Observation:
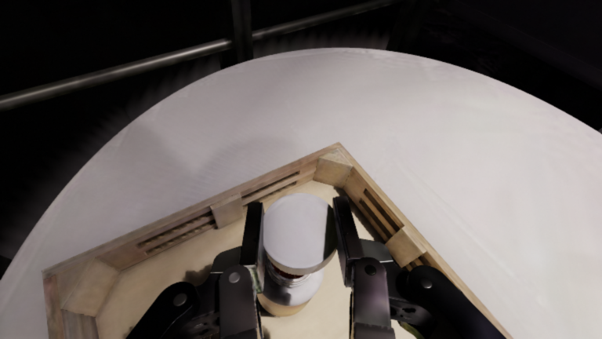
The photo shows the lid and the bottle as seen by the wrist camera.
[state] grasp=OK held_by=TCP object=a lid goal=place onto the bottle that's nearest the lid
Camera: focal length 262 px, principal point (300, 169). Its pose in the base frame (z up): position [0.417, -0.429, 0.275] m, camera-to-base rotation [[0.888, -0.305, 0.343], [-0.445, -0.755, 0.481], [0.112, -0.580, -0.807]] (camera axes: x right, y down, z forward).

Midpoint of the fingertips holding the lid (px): (299, 211)

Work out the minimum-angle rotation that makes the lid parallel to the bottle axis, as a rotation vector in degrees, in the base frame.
[3, 7, 0]
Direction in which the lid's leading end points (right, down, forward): [0.03, 0.58, 0.81]

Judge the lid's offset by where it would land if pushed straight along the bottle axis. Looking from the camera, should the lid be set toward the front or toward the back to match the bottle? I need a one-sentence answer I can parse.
It should be set toward the back.

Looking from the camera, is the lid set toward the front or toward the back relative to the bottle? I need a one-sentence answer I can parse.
It is set toward the front.
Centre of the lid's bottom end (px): (300, 235)

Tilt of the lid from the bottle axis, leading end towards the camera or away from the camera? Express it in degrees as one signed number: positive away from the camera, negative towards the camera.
+2

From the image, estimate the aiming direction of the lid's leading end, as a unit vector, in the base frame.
[0.13, -0.06, -0.99]
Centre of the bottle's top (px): (292, 256)

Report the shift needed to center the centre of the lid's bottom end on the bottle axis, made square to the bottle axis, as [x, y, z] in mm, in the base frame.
[3.1, 5.9, 0.0]

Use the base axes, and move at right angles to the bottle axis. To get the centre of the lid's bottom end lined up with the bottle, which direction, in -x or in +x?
+x
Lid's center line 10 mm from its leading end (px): (299, 228)
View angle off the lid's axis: 21°
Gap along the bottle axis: 55 mm
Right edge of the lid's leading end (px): (337, 245)

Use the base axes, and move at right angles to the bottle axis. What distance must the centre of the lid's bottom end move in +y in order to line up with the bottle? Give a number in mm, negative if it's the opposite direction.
+6
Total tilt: 8°
